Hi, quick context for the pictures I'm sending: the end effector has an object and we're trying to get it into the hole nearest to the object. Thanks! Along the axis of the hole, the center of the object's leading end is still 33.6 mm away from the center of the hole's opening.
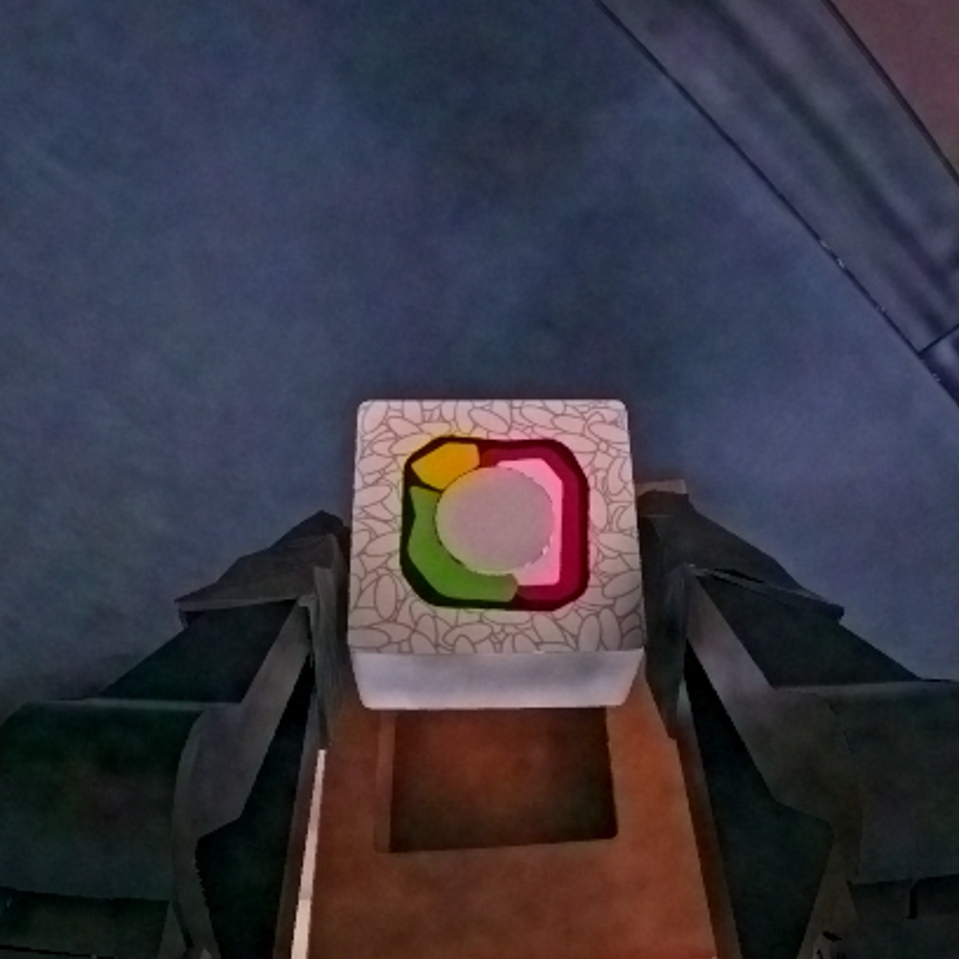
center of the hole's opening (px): (493, 748)
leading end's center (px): (491, 588)
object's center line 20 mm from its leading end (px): (494, 525)
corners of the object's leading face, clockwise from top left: (368, 478), (609, 477), (627, 706), (361, 710)
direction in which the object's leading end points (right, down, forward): [-0.05, 0.56, 0.83]
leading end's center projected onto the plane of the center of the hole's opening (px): (512, 726)
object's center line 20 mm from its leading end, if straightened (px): (476, 486)
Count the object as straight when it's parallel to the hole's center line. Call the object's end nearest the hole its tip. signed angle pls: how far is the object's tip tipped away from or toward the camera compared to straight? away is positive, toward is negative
+20°
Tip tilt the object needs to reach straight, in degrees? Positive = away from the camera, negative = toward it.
-20°
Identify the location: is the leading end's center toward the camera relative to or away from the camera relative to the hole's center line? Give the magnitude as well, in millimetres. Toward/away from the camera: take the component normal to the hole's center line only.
away, 3.8 mm
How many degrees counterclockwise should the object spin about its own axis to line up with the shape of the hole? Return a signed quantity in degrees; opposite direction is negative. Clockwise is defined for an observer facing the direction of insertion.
0
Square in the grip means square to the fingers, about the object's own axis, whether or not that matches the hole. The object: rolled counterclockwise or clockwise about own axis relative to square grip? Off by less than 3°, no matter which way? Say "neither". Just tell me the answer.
neither
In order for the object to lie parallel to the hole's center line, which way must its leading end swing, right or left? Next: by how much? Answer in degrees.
right, 4°
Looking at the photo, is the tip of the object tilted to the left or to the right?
To the left.
